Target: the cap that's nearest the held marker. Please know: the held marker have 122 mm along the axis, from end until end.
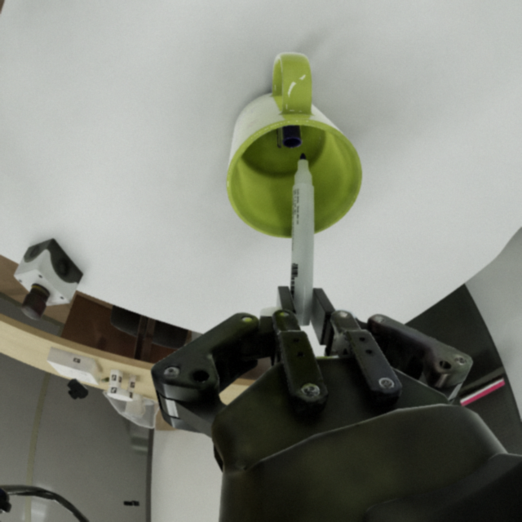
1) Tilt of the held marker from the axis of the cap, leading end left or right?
right
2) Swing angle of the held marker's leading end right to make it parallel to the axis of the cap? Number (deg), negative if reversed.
-4
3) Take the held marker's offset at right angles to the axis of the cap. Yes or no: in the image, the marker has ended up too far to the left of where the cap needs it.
No
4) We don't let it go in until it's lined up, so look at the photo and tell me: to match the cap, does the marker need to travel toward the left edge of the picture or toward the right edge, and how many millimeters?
Toward the left edge, 7 mm
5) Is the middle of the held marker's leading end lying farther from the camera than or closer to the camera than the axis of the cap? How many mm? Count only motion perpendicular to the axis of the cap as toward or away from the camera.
closer, 2 mm
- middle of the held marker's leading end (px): [302, 153]
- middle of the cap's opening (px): [292, 142]
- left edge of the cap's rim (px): [283, 143]
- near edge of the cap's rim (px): [291, 138]
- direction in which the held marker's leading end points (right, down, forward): [0.05, -0.99, 0.14]
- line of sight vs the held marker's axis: 58°
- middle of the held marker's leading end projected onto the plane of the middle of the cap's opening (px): [301, 141]
